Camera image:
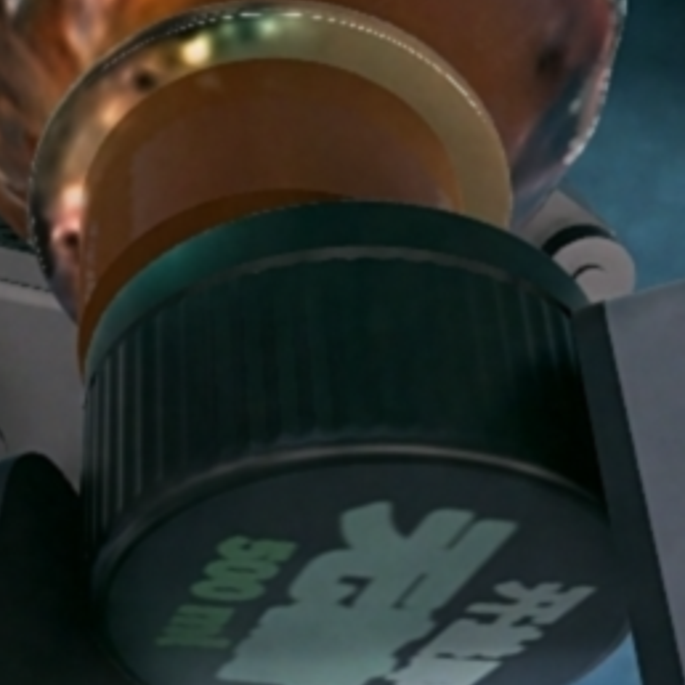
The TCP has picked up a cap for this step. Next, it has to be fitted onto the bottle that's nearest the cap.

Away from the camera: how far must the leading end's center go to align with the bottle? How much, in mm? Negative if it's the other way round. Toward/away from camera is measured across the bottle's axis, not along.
0.5

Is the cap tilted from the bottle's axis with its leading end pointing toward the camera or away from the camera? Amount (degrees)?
9° toward

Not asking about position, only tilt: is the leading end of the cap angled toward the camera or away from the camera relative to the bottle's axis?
toward
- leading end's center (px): (346, 383)
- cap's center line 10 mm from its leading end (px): (354, 524)
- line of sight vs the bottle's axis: 40°
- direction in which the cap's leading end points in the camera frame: [-0.03, -0.75, 0.66]
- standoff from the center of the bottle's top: 3.0 mm
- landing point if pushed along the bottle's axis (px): (343, 350)
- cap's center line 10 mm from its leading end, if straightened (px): (356, 505)
